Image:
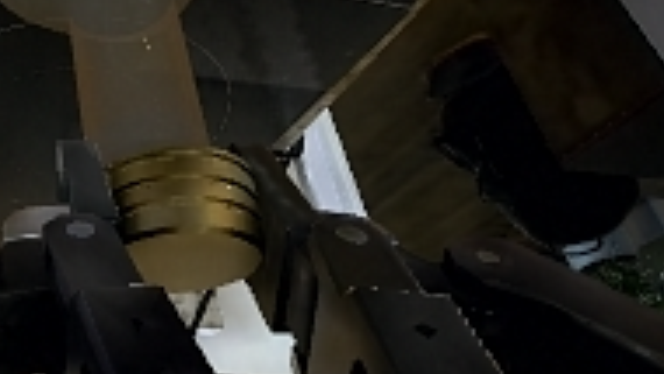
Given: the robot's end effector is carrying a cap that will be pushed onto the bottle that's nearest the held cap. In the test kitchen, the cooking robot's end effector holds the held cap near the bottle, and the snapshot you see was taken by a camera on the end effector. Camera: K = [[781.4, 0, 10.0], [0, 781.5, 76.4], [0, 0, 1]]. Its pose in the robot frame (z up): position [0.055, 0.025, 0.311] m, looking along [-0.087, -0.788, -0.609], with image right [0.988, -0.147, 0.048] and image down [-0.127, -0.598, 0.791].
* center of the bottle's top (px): [148, 162]
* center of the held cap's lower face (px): [171, 184]
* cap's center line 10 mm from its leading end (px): [177, 232]
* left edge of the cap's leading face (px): [93, 192]
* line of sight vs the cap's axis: 63.0°
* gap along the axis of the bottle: 5.7 mm
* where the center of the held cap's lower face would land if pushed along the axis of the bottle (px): [166, 159]
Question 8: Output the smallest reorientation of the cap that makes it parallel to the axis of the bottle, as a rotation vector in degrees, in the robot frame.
[-2, 4, 0]
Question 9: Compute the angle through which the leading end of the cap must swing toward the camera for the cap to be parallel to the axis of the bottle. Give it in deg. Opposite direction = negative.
-1.3
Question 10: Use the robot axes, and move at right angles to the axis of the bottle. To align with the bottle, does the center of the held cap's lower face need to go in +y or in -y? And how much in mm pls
-y, 0.1 mm
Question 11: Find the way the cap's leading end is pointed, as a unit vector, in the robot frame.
[0.06, 0.03, -1.00]
